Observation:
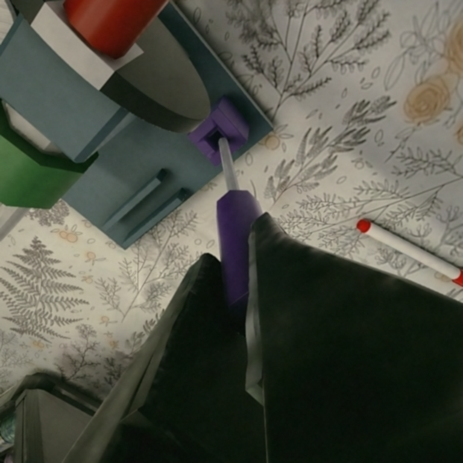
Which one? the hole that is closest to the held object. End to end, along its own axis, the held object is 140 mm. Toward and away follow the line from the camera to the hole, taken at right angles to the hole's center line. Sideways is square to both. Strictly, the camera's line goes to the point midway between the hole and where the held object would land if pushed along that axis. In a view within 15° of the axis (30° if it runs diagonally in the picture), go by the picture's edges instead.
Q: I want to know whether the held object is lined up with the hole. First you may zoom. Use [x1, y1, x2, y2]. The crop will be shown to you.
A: [170, 110, 270, 210]
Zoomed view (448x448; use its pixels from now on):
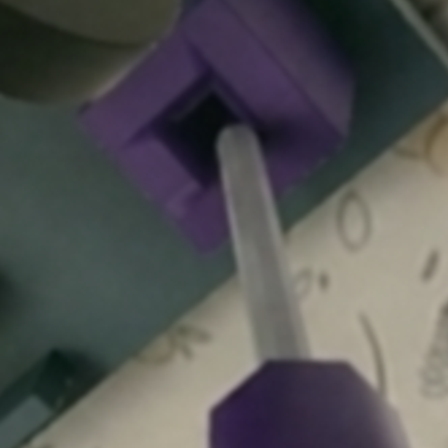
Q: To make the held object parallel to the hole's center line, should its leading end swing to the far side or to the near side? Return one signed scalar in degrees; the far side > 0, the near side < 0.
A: -5
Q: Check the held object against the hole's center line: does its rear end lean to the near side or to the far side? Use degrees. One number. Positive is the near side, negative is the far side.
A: +5
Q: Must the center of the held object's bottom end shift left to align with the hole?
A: Yes
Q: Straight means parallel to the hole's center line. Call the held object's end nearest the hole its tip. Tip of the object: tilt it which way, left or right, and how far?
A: 9° to the right
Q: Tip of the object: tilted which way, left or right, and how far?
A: 9° to the left
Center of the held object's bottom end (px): (236, 139)
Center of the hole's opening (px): (210, 130)
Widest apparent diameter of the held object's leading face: 36 px
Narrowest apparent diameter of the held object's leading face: 35 px
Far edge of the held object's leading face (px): (230, 155)
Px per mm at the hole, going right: 7.6
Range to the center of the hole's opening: 21.0 cm
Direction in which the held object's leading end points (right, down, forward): [-0.09, -0.53, 0.84]
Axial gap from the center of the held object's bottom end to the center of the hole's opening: 1.8 mm
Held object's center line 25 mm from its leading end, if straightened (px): (213, 208)
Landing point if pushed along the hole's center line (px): (238, 134)
